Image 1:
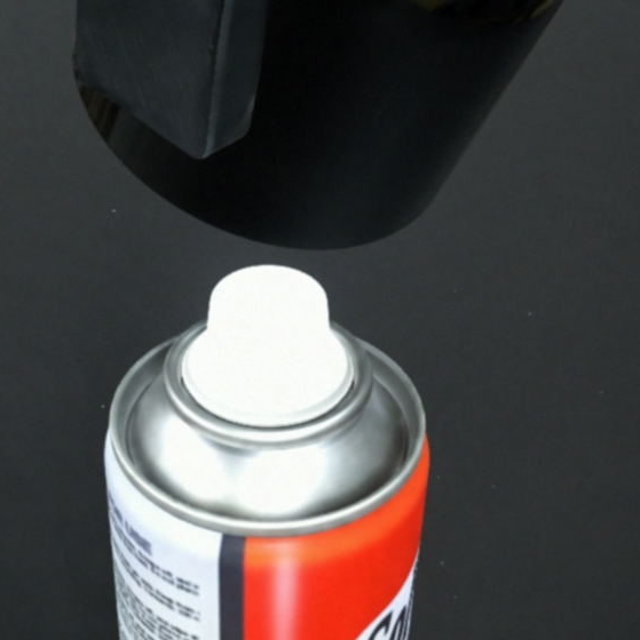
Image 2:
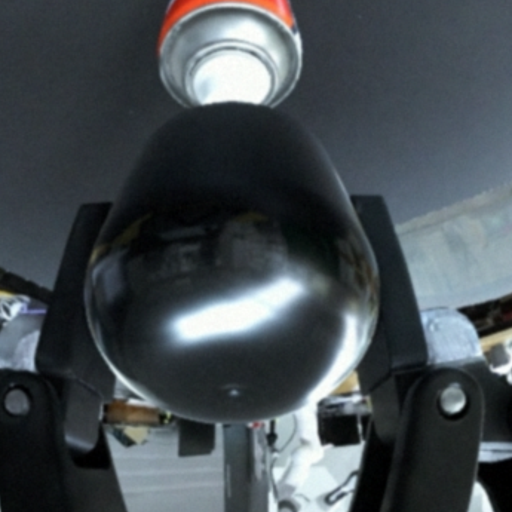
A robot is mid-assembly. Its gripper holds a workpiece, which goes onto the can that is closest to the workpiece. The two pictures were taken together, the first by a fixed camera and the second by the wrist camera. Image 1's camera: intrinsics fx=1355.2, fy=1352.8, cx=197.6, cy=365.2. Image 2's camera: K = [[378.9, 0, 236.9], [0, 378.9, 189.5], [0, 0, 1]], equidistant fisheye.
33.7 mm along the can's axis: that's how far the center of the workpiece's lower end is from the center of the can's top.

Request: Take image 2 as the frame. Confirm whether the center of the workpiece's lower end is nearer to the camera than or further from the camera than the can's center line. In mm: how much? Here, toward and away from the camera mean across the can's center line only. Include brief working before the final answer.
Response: Image 2: leading end at [232, 203], can at [230, 110]
Image 1: leading end at [266, 90], can at [268, 295]
Let g be the gap along the axis, d the offset away from image 2's camera, and s the offset to the right in image 2
s ≈ 0.3 mm
In image 2 it looks 23.1 mm out along the axis: 0.66 g + 0.75 d = 23.1
In image 1 it looks -0.9 mm across the axis (right is positive): -0.76 d - 0.65 s = -0.9
Solving: g = 33.9 mm, d = 0.9 mm
Final answer: 0.9 mm further
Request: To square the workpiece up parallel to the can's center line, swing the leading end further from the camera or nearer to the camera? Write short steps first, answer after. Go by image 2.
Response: If it were straight, the workpiece would be seen about 56° from end-on
It's seen about 31° from end-on
Its back end leans 56 - 31 = 25° nearer to the camera, so its leading end points further from the camera
Final answer: nearer
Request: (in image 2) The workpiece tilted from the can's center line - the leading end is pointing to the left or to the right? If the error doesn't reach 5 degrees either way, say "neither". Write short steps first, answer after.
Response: Leading end at [232, 203]
50 mm back along its center line: [232, 377]
If it were straight, that would be at [236, 414]
The difference has a component of 2.7 px to the left
At about 5.85 px/mm, that's 2.7 / 5.85 = 0.5 mm
Its back end leans asin(0.5 / 50) = 1° that way, so its leading end points to the right
Final answer: neither
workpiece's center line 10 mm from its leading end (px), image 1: [292, 36]
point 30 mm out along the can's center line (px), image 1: [272, 116]
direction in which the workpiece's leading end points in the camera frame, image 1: [-0.30, 0.53, 0.80]
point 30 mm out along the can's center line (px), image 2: [231, 189]
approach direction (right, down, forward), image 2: [-0.02, -0.81, 0.59]
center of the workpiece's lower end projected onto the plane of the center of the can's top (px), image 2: [231, 112]
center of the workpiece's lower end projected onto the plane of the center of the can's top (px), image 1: [263, 294]
